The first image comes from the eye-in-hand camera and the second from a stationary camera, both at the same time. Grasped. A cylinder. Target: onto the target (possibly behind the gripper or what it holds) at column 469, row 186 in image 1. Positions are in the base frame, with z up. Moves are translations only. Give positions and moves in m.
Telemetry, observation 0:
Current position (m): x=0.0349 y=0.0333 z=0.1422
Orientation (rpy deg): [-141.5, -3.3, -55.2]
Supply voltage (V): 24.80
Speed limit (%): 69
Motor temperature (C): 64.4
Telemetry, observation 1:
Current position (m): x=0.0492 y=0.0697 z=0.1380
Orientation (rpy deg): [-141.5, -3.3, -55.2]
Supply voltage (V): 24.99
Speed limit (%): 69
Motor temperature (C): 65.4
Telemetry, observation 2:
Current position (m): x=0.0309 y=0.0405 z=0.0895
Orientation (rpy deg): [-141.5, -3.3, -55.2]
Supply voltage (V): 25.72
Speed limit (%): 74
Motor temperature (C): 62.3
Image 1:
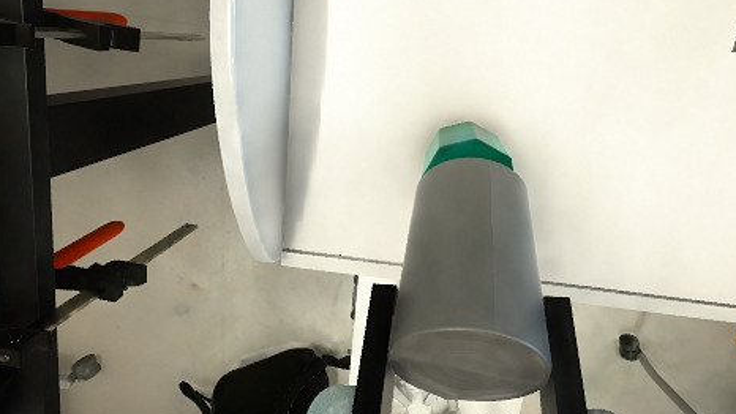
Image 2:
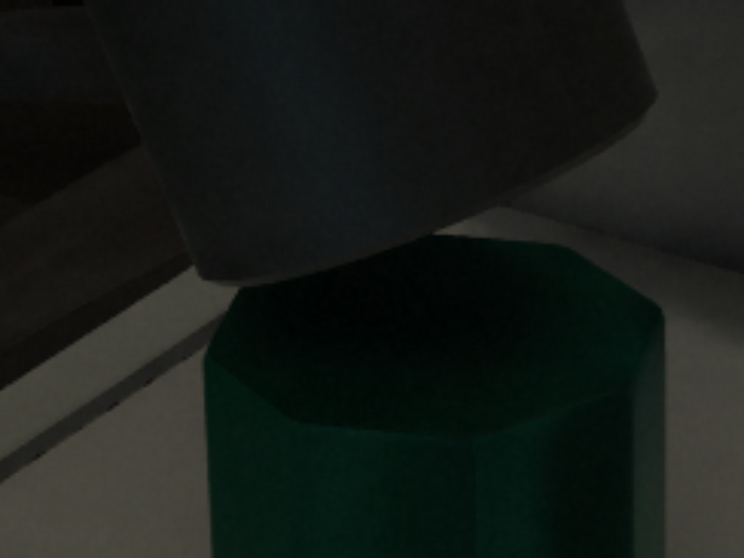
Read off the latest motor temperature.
62.3 C
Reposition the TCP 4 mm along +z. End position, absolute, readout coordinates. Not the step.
x=0.0309 y=0.0405 z=0.0935
